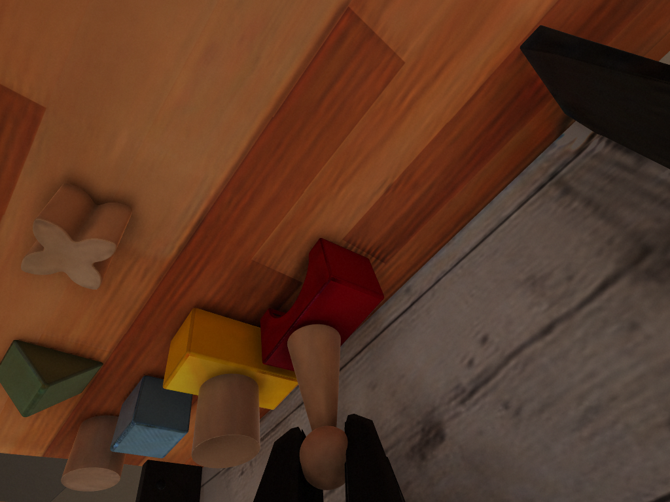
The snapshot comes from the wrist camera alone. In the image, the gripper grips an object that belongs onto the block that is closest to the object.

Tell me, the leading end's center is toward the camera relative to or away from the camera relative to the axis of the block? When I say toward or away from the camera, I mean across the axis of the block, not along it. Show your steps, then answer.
Leading end at [314, 341], block at [321, 333]
Gap along the axis ≈ 2.3 mm
Pushed straight on, it lands at [313, 337]
Its miss has a component of 2.2 px away from the camera
Scale that way ≈ 1.41 px/mm
Offset = 2.2 / 1.41 = 1.6 mm
Answer: Away

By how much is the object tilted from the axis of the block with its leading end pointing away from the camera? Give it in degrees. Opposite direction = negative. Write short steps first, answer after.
If it were straight, the object would be seen about 51° from end-on
It's seen about 53° from end-on
Its back end leans 53 - 51 = 2° away from the camera, so its leading end points toward the camera
Answer: -2

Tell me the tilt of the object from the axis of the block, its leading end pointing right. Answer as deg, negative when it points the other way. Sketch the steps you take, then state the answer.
Leading end at [314, 341]
50 mm back along its center line: [327, 455]
If it were straight, that would be at [335, 452]
The difference has a component of 8.1 px left
At about 2.86 px/mm, that's 8.1 / 2.86 = 2.8 mm
Its back end leans asin(2.8 / 50) = 3° that way, so its leading end points right
Answer: 3

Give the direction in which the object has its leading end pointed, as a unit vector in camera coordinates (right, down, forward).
[-0.14, -0.63, 0.76]
